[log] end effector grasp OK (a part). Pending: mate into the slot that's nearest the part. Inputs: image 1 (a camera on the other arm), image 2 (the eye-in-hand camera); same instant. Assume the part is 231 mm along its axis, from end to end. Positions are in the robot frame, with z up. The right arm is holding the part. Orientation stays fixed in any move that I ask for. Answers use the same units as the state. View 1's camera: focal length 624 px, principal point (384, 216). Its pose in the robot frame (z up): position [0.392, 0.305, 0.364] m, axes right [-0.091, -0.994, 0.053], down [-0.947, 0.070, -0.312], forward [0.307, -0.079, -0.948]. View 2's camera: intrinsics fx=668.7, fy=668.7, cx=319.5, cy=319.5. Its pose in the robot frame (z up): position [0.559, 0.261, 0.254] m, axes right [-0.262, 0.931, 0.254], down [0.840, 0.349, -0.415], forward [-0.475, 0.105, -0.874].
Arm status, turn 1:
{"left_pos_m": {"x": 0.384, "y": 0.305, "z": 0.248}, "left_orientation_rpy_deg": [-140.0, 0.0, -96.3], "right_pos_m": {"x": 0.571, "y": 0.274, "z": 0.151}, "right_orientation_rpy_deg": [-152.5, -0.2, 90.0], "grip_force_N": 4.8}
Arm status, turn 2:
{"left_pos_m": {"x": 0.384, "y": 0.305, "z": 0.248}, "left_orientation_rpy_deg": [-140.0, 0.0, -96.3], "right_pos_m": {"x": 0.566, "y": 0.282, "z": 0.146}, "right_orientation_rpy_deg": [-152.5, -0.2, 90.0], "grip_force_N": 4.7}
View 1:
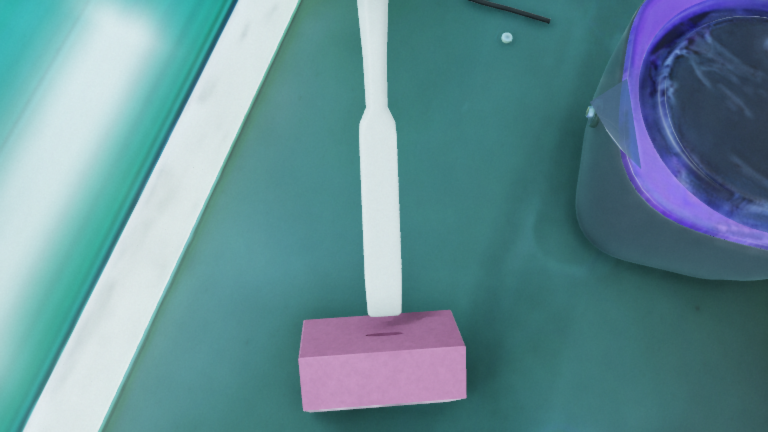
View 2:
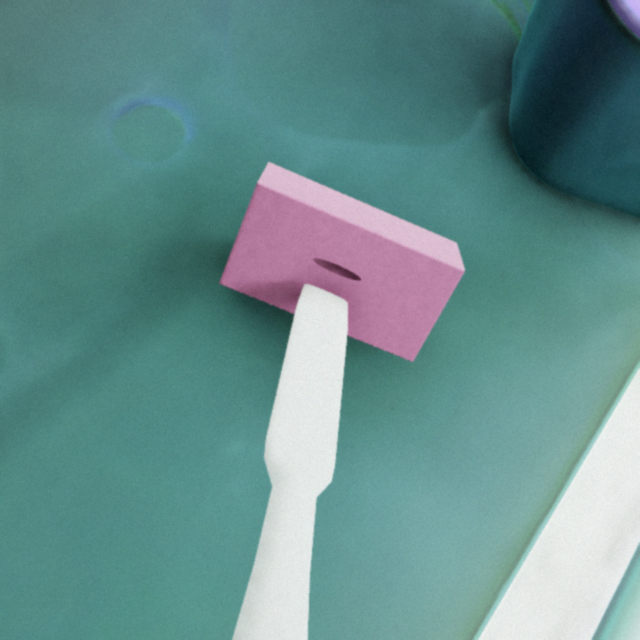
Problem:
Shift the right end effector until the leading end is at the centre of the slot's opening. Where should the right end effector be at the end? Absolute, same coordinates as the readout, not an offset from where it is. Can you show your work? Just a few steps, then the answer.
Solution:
Now at {"x": 0.566, "y": 0.282, "z": 0.146}
Move by {"x": -0.009, "y": 0.001, "z": 0.002}
x: 0.566 - 0.009 = 0.557
y: 0.282 + 0.001 = 0.283
z: 0.146 + 0.002 = 0.148
Final answer: {"x": 0.557, "y": 0.283, "z": 0.148}

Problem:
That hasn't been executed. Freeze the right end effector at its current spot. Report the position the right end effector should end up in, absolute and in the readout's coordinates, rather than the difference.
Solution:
{"x": 0.566, "y": 0.282, "z": 0.146}
